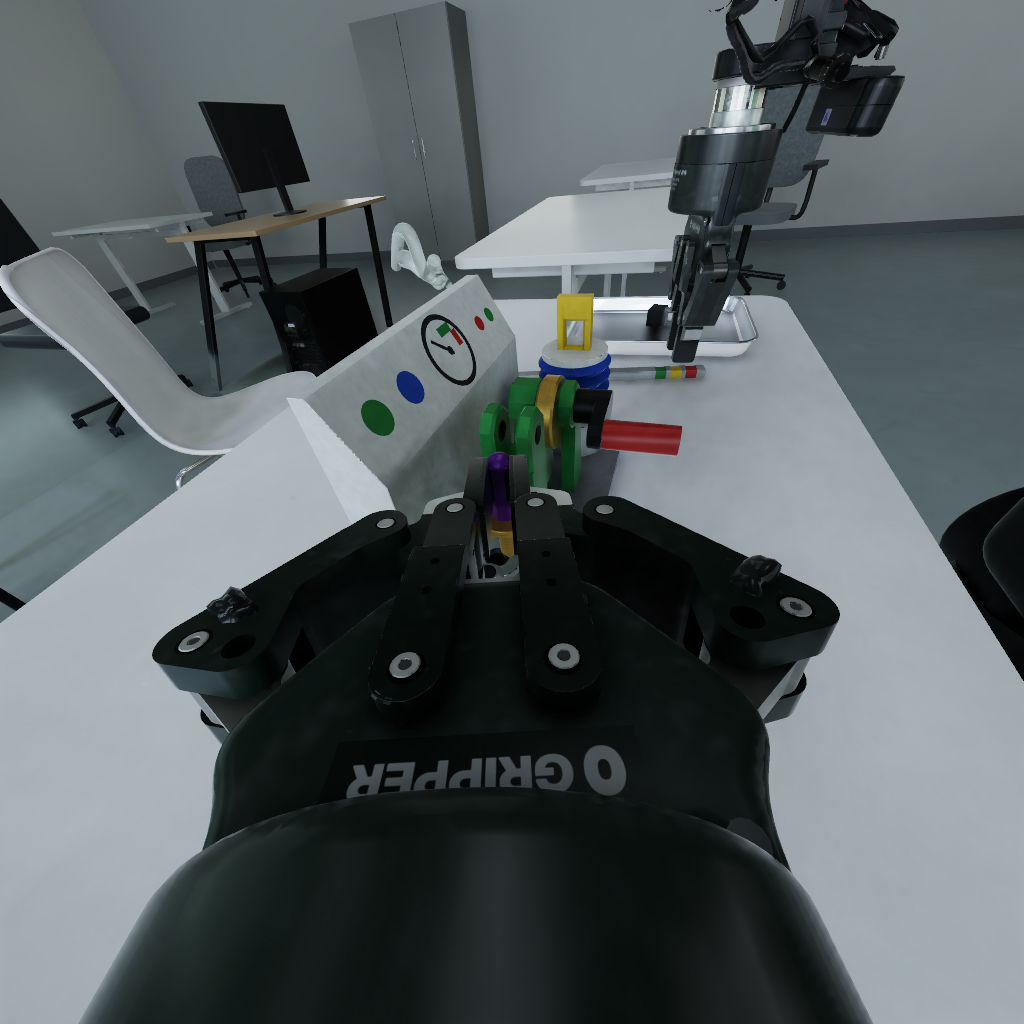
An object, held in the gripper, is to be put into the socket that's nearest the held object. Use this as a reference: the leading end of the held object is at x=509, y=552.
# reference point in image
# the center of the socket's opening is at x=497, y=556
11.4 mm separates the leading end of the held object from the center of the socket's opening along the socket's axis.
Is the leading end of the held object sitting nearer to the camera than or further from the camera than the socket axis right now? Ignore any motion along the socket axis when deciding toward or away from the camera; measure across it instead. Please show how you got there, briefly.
Leading end at x=509, y=552, socket at x=497, y=556
Gap along the axis ≈ 11.4 mm
Pushed straight in, it lands at x=511, y=567
Its miss has a component of 13.3 px nearer to the camera
Scale that way ≈ 1.52 px/mm
Offset = 13.3 / 1.52 = 8.8 mm
Final answer: Nearer

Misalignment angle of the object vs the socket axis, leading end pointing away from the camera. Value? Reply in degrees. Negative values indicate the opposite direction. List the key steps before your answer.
If it were straight, the object would be seen about 41° from end-on
It's seen about 39° from end-on
Its back end leans 41 - 39 = 2° nearer to the camera, so its leading end points further from the camera
Final answer: 2

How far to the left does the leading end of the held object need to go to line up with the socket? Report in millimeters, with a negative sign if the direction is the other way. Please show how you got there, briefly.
Leading end at x=509, y=552, socket at x=497, y=556
Gap along the axis ≈ 11.4 mm
Pushed straight in, it lands at x=511, y=567
Its miss has a component of 12.8 px to the right
Scale that way ≈ 1.98 px/mm
Offset = 12.8 / 1.98 = 6.5 mm
Final answer: 6.5
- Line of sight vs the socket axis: 41°
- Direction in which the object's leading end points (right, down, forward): [0.07, 0.71, 0.70]
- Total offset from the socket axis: 10.9 mm
